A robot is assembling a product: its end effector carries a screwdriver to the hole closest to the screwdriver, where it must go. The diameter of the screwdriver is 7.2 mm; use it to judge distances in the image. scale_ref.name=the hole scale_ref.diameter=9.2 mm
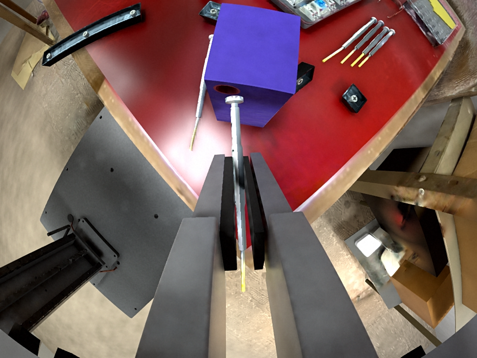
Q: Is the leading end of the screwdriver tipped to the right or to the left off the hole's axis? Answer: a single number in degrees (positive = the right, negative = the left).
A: -11.6
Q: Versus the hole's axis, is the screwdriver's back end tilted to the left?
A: No
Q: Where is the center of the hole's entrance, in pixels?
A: (226, 89)
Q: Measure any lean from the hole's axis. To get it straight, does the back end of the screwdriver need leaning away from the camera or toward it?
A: Toward the camera
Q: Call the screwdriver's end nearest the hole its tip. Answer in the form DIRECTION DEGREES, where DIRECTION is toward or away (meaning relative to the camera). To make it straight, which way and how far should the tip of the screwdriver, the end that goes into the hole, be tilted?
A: away 2.9
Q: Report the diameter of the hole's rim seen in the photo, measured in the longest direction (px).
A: 23 px
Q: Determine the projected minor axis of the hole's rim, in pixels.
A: 8 px
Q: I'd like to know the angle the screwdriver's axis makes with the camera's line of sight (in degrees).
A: 75.7°
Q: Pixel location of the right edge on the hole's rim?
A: (238, 91)
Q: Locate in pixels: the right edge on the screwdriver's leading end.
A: (243, 97)
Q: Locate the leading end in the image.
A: (234, 97)
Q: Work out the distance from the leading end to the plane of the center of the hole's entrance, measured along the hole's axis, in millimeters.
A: 2.7 mm
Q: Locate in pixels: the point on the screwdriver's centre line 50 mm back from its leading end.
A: (240, 222)
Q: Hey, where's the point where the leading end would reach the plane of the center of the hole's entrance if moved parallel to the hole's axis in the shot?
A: (235, 91)
